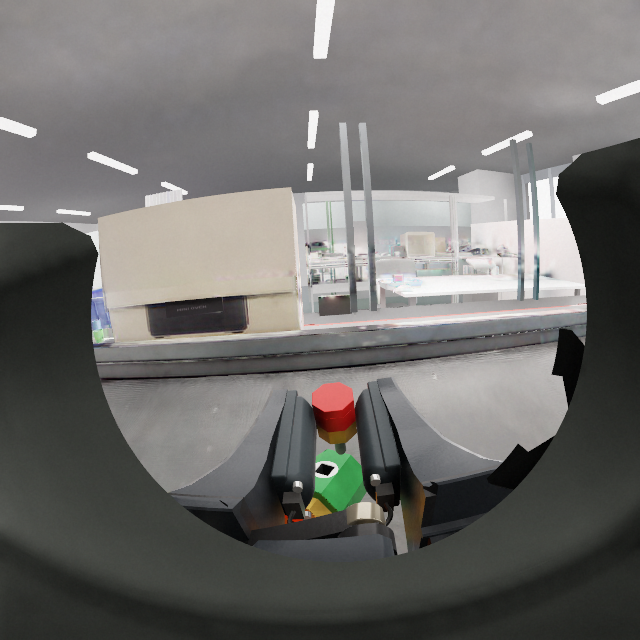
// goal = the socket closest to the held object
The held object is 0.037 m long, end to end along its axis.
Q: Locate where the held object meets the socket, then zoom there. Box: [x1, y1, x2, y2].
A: [250, 350, 380, 480]
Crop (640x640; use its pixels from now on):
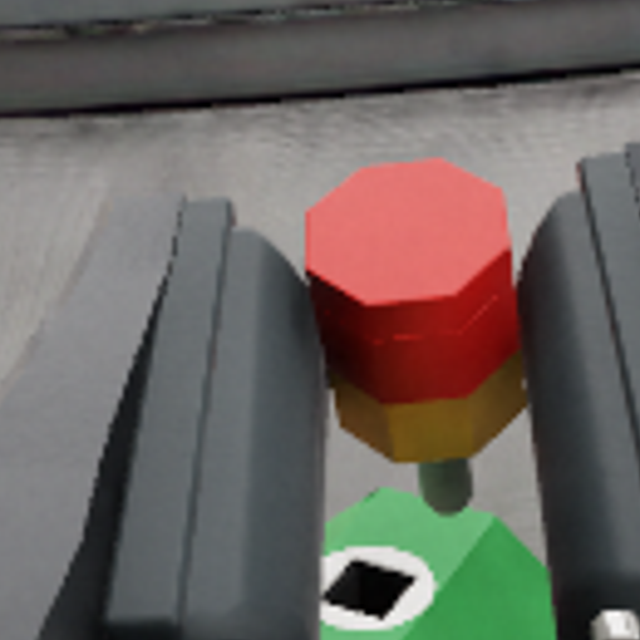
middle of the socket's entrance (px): [368, 587]
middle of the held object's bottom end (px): [449, 502]
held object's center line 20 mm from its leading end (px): [427, 367]
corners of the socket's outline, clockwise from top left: [354, 559], [414, 576], [381, 616], [321, 597]
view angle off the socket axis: 50°
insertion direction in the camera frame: [0.06, 0.97, 0.23]
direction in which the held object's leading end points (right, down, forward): [0.14, 0.86, 0.50]
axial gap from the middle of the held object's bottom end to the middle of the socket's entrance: 9.9 mm
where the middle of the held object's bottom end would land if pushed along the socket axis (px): [452, 581]
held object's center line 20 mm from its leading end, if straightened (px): [442, 323]
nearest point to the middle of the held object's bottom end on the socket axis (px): [362, 507]
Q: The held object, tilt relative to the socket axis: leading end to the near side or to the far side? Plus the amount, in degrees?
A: far side, 17°
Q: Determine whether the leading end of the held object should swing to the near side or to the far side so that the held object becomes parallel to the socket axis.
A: near side
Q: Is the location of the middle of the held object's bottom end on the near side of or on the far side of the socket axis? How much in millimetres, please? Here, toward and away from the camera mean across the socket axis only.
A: far side, 0.1 mm
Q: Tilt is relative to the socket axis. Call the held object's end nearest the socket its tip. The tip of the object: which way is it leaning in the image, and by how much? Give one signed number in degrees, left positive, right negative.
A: -5°
